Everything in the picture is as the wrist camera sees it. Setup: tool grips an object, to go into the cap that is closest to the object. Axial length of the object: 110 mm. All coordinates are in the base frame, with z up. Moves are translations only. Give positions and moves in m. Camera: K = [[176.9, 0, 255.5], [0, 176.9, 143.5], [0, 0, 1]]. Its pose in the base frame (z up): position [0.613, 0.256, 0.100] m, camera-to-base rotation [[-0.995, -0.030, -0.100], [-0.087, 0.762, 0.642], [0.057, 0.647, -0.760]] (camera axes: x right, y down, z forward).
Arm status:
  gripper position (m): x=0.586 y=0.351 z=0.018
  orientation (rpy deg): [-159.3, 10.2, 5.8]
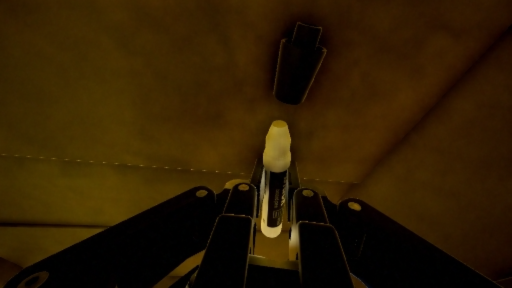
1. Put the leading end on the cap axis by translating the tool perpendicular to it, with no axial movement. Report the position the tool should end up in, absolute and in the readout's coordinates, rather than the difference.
x=0.585 y=0.351 z=0.016
